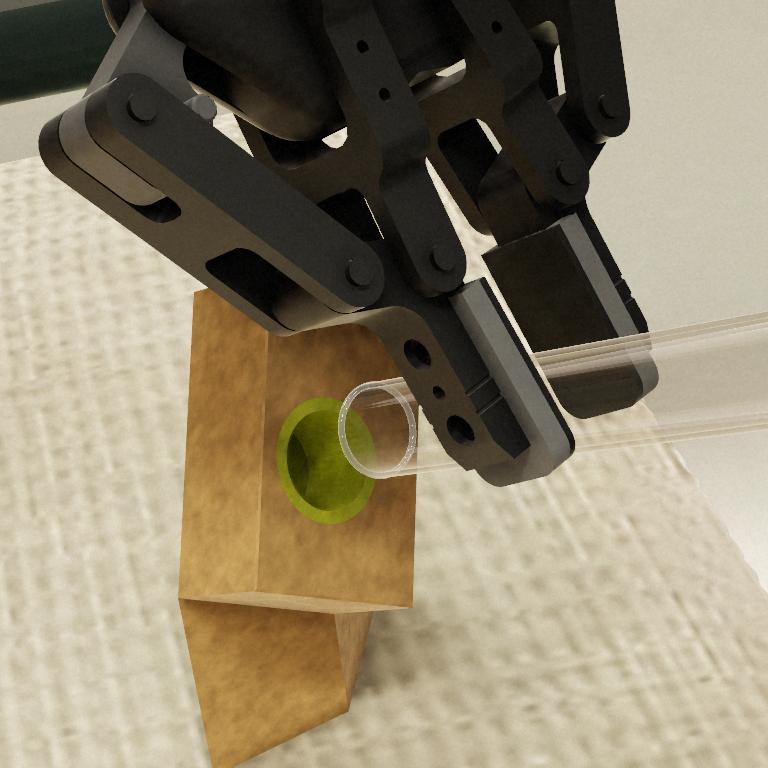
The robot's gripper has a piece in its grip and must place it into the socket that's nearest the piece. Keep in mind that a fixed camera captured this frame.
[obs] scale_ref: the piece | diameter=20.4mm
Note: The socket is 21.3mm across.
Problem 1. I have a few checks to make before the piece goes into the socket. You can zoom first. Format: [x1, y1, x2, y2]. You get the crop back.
[210, 250, 630, 670]
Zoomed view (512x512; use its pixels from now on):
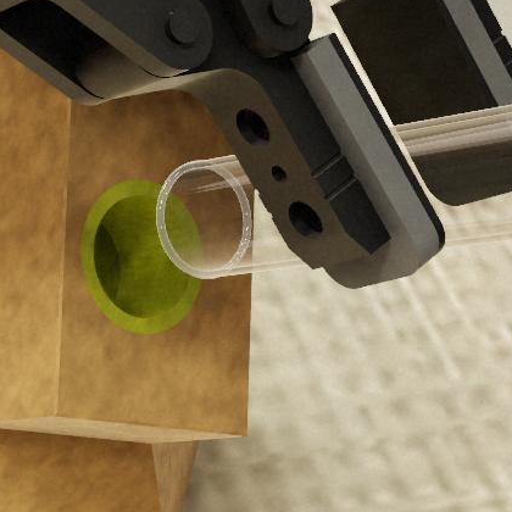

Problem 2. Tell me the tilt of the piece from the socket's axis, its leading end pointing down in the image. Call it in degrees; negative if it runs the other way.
-1

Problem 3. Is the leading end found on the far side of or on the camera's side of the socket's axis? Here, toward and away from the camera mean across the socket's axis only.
Far side

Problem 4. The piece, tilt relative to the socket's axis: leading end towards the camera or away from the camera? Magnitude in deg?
1° away

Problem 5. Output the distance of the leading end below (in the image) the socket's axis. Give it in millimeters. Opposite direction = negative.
-4.5

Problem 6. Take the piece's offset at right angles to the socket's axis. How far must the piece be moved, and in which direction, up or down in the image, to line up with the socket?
4.5 mm down

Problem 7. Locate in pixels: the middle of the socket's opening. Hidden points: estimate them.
(143, 256)

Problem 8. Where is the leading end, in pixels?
(202, 219)

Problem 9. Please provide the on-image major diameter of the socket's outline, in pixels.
124

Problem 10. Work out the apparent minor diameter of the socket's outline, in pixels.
97

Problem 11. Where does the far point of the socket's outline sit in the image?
(190, 248)

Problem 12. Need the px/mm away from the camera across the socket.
4.6

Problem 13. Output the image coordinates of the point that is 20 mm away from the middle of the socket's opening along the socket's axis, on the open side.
(216, 244)

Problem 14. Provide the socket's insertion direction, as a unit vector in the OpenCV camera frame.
[-0.63, 0.13, 0.77]

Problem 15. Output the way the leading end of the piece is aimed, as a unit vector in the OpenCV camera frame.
[-0.62, 0.11, 0.78]

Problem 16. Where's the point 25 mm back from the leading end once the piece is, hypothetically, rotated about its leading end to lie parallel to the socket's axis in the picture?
(297, 203)

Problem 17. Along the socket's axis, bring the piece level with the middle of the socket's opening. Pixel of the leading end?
(172, 225)
